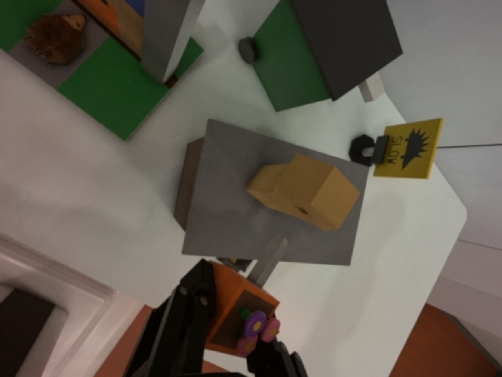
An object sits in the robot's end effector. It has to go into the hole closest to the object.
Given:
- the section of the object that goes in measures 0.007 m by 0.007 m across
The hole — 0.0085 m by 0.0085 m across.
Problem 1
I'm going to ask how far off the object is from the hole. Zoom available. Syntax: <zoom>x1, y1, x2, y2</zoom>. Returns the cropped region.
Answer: <zoom>230, 160, 370, 300</zoom>
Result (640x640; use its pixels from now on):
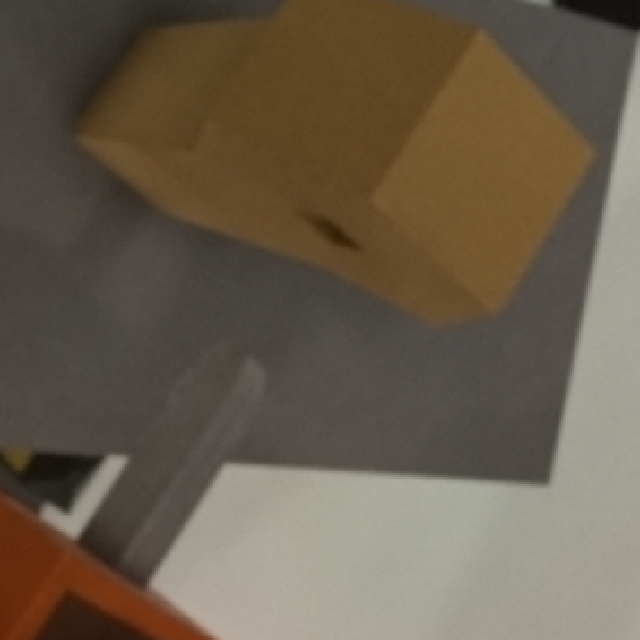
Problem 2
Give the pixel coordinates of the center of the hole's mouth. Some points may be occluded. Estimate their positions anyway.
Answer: [328, 230]
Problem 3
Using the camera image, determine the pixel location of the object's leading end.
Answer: [245, 355]
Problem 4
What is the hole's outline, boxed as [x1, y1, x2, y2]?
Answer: [289, 207, 367, 253]
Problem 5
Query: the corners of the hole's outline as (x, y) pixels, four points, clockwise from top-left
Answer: [289, 207], [326, 216], [367, 253], [329, 242]
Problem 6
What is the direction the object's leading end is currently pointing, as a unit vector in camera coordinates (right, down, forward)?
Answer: [0.57, -0.79, 0.22]
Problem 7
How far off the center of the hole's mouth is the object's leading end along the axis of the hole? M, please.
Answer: 0.0220 m
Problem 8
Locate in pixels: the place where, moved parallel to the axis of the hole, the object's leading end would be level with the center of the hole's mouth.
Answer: [345, 201]
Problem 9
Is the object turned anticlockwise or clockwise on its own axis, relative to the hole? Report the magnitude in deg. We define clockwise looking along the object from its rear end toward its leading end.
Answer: 19.4 degrees clockwise
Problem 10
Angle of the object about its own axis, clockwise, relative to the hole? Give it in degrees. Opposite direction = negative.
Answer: 19.4
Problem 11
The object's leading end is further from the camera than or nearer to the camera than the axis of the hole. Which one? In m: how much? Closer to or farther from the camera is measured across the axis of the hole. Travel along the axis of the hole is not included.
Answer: 0.0173 m nearer
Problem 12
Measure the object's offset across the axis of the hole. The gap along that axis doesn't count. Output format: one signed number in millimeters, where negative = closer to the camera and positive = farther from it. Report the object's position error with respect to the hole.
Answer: -17.3
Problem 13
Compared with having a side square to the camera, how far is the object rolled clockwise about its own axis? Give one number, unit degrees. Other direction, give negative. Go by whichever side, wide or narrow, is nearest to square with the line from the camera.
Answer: -35.8
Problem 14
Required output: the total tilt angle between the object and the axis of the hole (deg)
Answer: 1.9
